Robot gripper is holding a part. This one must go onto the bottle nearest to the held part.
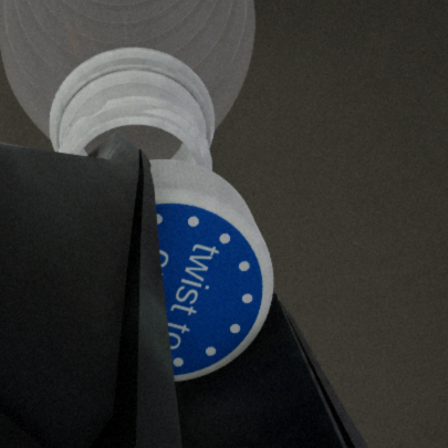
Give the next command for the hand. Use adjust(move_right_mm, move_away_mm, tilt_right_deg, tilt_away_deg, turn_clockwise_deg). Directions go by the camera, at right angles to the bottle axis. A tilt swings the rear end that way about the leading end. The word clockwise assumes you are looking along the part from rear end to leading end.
adjust(-3.3, -4.1, 0, 16, 0)
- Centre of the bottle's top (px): (135, 182)
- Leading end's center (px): (161, 252)
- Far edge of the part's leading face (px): (170, 336)
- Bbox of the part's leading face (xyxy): [66, 158, 257, 337]
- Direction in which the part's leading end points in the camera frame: [0.00, -0.35, 0.94]
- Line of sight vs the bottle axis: 32°
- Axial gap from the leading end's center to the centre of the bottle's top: 15 mm
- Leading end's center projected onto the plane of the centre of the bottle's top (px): (155, 200)
